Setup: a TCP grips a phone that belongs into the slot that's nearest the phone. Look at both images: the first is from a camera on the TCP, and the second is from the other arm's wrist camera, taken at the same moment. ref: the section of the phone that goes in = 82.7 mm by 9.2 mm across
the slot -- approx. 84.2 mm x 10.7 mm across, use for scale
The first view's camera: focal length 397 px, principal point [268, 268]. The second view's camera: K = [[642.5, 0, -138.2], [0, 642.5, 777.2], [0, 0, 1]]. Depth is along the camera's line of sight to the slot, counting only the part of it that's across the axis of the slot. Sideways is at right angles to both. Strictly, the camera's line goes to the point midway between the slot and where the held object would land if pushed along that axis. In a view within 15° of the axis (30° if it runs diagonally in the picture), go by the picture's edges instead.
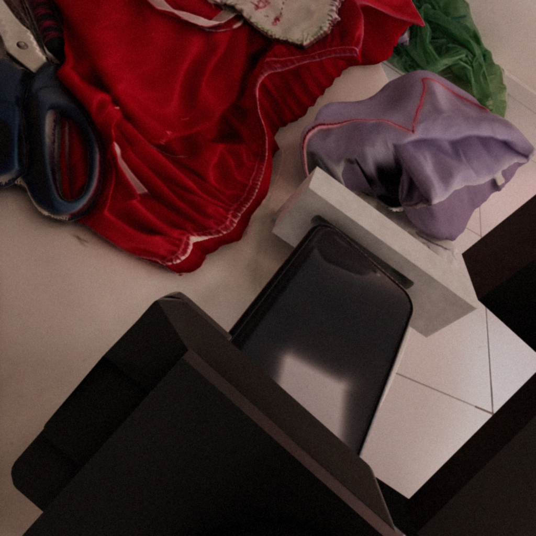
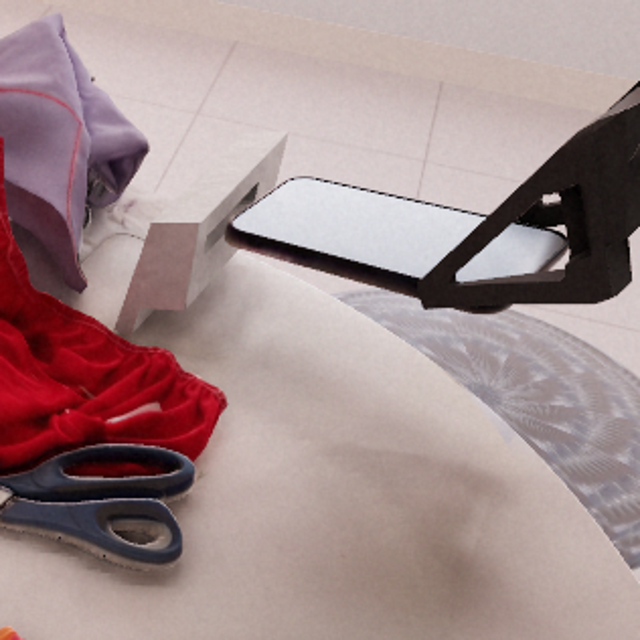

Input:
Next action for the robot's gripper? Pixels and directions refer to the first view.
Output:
Swing the phone's back end 13° right, pivoting on its leading end. Move the phone 4 mm left and 4 mm farther from the camera. Then guide it straight in.
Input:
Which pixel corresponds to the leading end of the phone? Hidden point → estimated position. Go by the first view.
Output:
[367, 260]
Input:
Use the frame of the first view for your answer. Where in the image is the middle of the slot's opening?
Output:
[362, 254]
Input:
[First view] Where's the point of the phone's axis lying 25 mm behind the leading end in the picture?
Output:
[354, 284]
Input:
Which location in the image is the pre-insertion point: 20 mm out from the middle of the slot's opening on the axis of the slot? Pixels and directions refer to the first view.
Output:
[359, 273]
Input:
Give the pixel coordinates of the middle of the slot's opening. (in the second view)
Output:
[231, 218]
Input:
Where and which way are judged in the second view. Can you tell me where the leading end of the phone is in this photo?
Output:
[253, 206]
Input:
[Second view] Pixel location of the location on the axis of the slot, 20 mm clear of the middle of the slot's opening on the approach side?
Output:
[265, 218]
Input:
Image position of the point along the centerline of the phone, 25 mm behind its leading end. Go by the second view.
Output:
[292, 216]
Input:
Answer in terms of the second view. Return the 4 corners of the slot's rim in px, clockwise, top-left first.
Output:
[259, 180], [254, 201], [202, 257], [206, 236]
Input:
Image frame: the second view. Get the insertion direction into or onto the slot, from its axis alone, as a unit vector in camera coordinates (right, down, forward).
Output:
[-0.78, -0.41, 0.48]
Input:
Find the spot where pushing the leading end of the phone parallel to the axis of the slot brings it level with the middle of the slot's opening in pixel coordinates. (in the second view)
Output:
[234, 206]
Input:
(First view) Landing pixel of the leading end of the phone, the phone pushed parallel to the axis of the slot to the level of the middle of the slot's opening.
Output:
[368, 249]
